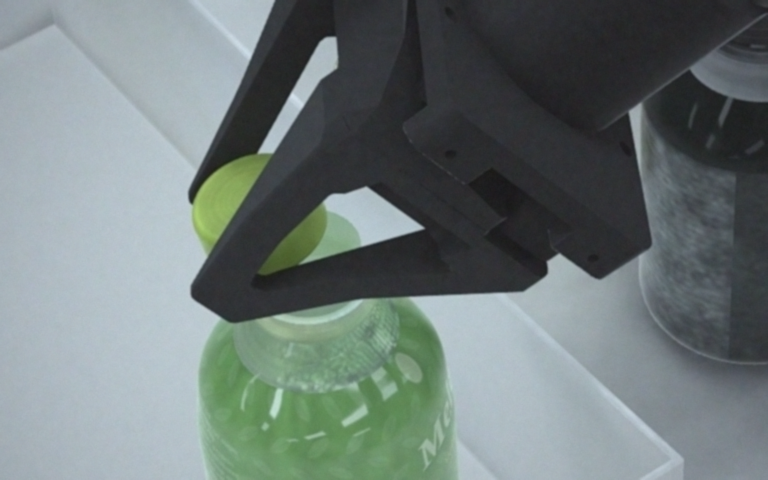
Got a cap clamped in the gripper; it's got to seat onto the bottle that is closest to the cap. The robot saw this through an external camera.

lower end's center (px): [265, 230]
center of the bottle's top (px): [307, 248]
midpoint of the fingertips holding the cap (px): [207, 258]
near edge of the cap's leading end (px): [271, 277]
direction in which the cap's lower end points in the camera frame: [0.27, 0.65, 0.71]
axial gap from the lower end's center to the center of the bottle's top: 7 mm
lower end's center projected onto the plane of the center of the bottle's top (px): [268, 251]
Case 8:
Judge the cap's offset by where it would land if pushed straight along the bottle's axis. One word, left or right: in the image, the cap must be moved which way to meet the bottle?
right
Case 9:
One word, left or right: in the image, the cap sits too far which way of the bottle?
left
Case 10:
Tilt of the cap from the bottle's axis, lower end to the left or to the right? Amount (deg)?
13° right
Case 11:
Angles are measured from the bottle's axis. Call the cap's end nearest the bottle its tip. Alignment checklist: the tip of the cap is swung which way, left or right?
right
